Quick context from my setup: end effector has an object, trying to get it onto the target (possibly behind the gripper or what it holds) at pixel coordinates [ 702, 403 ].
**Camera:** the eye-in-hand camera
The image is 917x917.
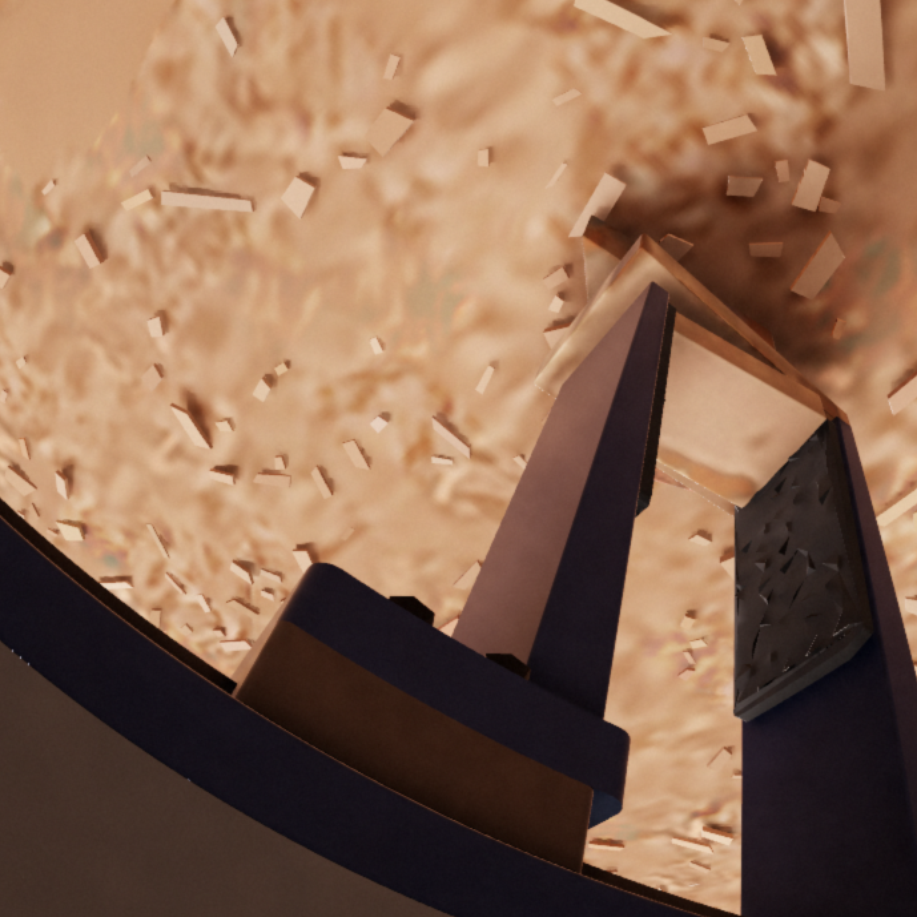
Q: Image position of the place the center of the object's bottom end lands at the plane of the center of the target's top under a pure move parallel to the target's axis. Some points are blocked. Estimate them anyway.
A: (707, 390)
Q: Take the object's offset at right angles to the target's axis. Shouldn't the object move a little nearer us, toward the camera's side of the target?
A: No
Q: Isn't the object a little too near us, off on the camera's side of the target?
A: Yes
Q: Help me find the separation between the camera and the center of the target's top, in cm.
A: 15.2 cm
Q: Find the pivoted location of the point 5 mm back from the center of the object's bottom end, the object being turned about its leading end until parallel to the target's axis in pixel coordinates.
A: (708, 412)
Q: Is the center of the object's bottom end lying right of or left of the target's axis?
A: right
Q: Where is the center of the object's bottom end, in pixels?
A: (707, 398)
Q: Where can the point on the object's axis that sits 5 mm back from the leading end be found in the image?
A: (708, 412)
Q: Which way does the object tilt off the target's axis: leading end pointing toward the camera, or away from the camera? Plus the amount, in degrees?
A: 0°
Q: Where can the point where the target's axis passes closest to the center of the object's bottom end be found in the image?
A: (702, 411)
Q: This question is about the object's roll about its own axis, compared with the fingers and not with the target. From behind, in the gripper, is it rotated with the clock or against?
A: against
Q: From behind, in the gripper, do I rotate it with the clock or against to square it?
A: with
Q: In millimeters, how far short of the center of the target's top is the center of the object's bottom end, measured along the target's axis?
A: 2.9 mm
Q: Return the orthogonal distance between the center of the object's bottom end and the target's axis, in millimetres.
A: 2.8 mm
